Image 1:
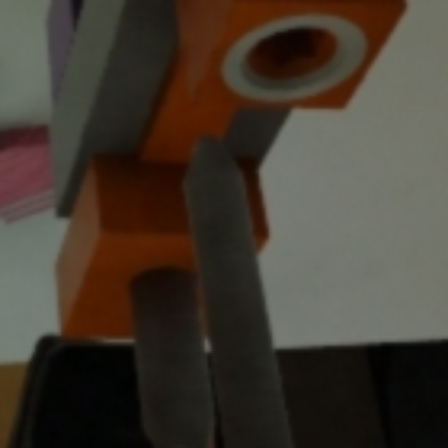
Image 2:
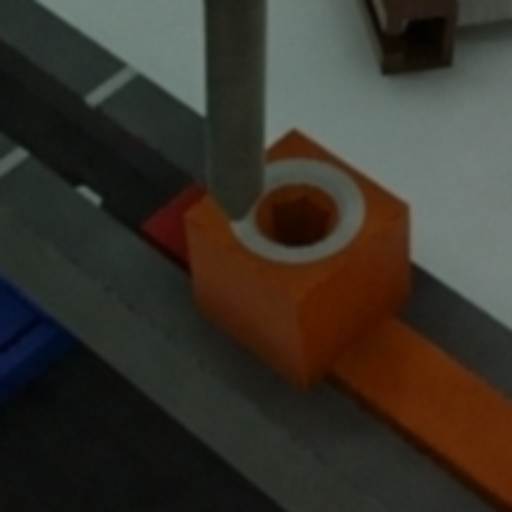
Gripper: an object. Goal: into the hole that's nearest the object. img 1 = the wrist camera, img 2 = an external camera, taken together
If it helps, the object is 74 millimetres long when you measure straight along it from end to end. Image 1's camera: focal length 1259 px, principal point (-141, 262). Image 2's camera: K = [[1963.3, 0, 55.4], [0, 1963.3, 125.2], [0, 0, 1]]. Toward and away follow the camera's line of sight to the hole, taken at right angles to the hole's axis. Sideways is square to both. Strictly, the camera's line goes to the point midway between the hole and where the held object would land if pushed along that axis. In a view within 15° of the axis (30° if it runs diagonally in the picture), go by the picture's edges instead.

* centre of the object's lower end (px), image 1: (205, 138)
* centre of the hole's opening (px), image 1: (293, 59)
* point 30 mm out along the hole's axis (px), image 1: (342, 306)
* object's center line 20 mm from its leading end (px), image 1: (235, 311)
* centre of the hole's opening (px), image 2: (296, 209)
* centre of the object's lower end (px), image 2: (236, 215)
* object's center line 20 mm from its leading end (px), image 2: (235, 86)
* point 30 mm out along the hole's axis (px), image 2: (282, 16)
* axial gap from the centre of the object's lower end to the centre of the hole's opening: 9.4 mm
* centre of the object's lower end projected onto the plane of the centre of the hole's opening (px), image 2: (242, 271)
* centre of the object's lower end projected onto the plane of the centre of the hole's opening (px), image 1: (195, 67)
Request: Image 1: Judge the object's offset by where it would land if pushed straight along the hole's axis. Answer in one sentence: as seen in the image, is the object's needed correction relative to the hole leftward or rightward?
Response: Its needed correction is rightward.
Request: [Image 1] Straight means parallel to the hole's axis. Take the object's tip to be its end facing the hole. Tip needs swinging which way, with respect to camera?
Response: Away from the camera.
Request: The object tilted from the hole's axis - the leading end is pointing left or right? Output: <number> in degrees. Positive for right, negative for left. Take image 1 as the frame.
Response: -1
